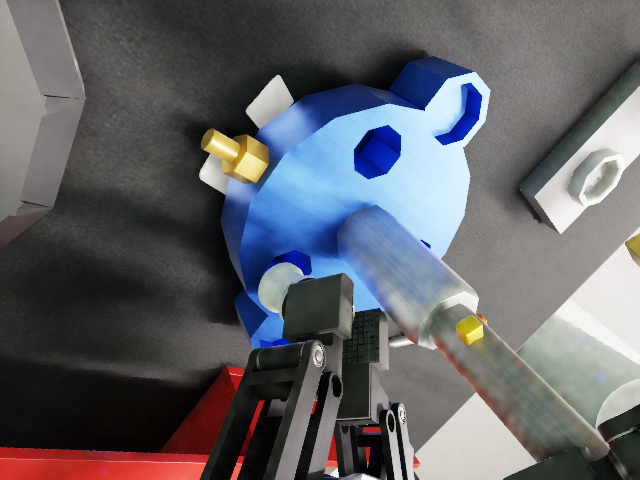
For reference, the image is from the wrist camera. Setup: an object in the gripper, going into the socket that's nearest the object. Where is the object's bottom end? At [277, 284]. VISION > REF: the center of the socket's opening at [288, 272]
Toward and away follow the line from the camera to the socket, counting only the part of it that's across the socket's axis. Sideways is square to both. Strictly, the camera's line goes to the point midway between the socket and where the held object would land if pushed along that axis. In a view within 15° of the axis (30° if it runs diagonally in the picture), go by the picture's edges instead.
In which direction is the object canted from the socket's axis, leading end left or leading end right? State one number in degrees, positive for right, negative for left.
-17
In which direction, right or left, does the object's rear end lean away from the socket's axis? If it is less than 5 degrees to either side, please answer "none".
right
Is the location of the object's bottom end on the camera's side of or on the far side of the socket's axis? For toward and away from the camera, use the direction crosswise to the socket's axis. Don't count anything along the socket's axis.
camera's side
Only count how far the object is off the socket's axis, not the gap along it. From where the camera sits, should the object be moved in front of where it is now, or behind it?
behind
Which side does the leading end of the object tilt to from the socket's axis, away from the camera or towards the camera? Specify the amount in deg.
away, 4 degrees
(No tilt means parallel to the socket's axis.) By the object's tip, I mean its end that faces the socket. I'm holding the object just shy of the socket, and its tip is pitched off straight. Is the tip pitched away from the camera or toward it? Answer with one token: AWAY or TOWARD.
AWAY
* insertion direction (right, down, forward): [-0.42, -0.54, 0.73]
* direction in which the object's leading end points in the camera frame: [-0.63, -0.32, 0.70]
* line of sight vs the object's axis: 43 degrees
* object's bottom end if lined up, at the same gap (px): [293, 280]
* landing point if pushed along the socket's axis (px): [272, 276]
